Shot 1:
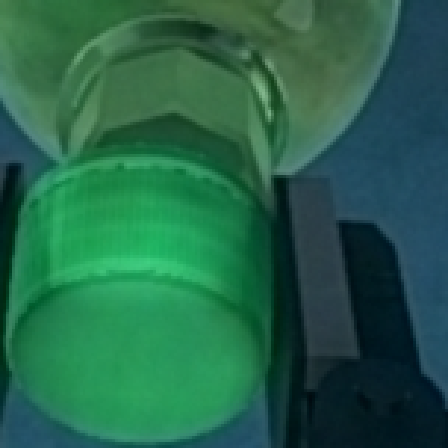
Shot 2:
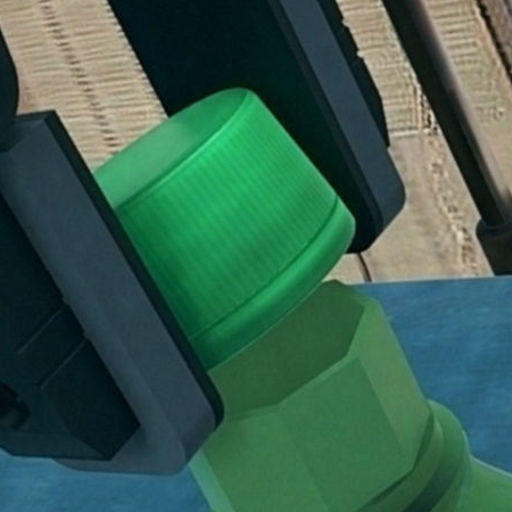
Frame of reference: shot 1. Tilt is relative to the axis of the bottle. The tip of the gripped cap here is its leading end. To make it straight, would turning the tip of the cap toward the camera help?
No
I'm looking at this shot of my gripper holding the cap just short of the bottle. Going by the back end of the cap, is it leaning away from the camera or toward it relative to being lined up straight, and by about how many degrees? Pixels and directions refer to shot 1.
Away from the camera, 14°
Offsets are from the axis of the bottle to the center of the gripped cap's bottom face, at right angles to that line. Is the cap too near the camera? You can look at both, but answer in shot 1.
No
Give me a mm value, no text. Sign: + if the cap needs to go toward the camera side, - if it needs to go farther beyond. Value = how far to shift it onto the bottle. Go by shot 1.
3.7
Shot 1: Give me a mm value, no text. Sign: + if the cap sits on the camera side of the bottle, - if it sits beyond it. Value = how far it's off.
-3.7
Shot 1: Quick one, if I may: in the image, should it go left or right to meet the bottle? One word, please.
right
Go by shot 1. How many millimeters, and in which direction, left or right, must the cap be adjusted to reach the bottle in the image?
2.0 mm, right
